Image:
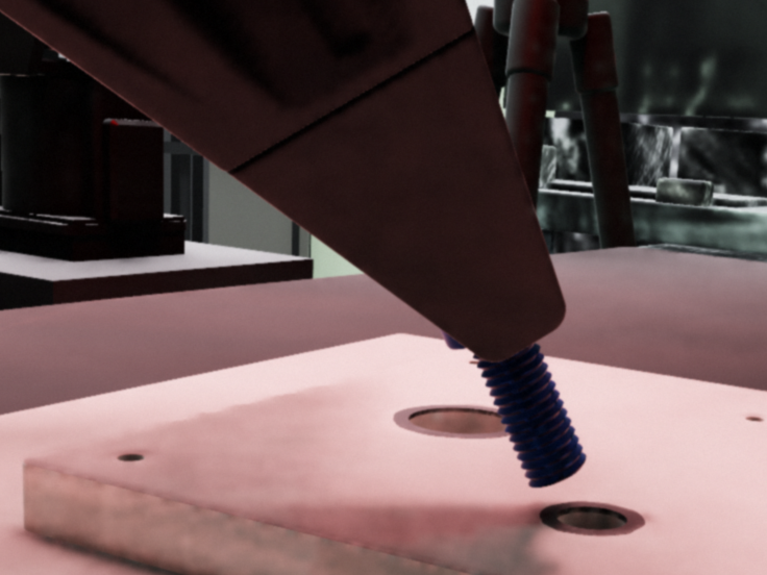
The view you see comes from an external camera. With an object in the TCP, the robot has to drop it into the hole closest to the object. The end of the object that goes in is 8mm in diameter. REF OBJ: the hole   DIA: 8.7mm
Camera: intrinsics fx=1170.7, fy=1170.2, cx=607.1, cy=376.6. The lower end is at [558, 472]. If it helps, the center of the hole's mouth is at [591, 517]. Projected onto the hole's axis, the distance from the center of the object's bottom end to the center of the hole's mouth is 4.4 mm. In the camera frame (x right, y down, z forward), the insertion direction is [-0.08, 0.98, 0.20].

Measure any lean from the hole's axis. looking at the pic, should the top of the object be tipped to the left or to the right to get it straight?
right
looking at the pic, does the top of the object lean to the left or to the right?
left
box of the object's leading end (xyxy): [528, 456, 587, 488]
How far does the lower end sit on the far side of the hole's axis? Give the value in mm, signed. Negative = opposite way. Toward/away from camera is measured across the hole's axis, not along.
3.9
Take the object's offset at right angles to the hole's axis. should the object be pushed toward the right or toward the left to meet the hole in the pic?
toward the right
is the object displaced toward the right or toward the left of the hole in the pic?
toward the left
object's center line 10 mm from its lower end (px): [527, 401]
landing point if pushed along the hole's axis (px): [555, 505]
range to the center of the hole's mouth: 14.5 cm
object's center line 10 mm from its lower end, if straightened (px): [563, 394]
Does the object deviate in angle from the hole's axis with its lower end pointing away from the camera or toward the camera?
away
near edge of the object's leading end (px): [557, 483]
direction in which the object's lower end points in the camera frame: [0.36, 0.89, 0.26]
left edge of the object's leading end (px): [528, 483]
